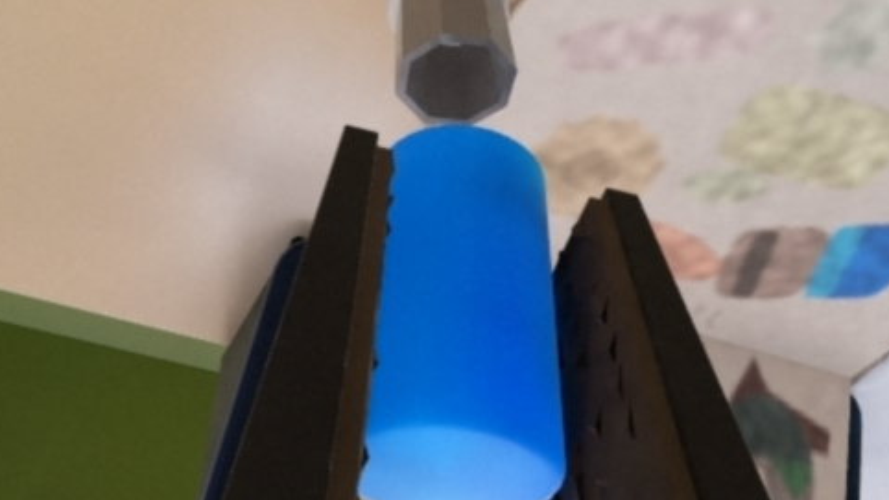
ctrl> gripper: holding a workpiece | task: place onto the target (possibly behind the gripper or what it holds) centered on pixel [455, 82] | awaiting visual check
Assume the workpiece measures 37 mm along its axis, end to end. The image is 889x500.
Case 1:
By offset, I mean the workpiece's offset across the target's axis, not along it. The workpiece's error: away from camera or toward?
Away from the camera.

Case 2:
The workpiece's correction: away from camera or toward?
Toward the camera.

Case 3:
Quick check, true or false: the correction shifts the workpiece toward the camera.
True

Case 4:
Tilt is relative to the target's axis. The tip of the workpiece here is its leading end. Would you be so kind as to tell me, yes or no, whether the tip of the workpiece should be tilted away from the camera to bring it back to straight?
Yes

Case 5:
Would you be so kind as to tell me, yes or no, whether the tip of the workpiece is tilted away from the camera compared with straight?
No

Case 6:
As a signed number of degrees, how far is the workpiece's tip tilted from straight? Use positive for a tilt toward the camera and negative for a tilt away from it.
+2°

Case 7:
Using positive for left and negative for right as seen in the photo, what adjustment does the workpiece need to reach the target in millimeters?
-0.8 mm

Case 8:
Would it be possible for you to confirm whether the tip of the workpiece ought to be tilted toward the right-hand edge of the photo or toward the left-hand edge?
It ought to be tilted toward the left-hand edge.
